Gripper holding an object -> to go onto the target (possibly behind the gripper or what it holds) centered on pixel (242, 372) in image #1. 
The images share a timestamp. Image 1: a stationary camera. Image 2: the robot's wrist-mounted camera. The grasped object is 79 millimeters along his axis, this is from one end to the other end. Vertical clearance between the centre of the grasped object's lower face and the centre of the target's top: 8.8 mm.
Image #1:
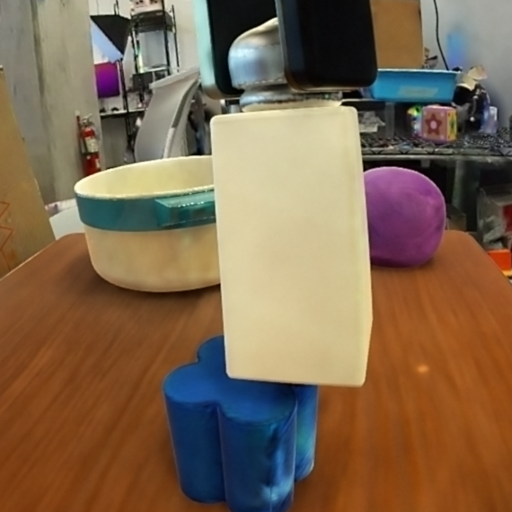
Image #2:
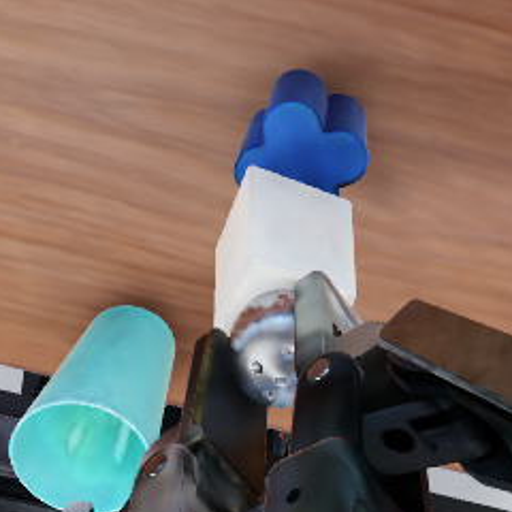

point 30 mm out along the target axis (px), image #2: (295, 206)
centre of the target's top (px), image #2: (300, 166)
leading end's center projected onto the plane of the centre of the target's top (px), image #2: (285, 212)
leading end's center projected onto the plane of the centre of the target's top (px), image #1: (306, 376)
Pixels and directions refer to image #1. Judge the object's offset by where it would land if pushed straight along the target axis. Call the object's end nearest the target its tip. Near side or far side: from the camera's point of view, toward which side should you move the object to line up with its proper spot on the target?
Far side
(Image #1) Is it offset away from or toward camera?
Toward
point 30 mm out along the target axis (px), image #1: (235, 269)
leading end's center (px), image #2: (283, 224)
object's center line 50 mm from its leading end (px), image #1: (295, 147)
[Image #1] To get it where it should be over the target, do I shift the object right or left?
left
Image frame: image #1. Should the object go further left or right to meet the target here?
left
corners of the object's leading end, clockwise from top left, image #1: (263, 317), (372, 321), (363, 390), (225, 379)
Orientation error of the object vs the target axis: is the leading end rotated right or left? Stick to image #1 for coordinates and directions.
right
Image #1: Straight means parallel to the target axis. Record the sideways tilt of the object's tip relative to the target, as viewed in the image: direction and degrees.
Right, 2°
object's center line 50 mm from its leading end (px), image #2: (282, 308)
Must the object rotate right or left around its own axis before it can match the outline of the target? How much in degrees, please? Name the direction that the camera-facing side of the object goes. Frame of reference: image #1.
left, 11 deg
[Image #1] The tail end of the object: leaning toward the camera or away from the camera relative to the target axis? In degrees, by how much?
away, 4 deg
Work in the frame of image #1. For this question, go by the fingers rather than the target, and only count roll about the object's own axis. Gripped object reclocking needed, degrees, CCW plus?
-34°
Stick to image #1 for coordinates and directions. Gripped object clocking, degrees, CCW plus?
+34°
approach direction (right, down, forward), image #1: [0.08, 0.93, 0.36]
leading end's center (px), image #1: (306, 348)
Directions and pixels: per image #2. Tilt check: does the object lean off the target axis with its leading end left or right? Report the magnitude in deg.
left, 4 deg
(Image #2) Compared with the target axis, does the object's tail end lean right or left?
right
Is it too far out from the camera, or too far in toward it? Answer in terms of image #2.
Too far out from the camera, 17.0 mm.
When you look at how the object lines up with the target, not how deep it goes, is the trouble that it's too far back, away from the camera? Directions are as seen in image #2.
Yes
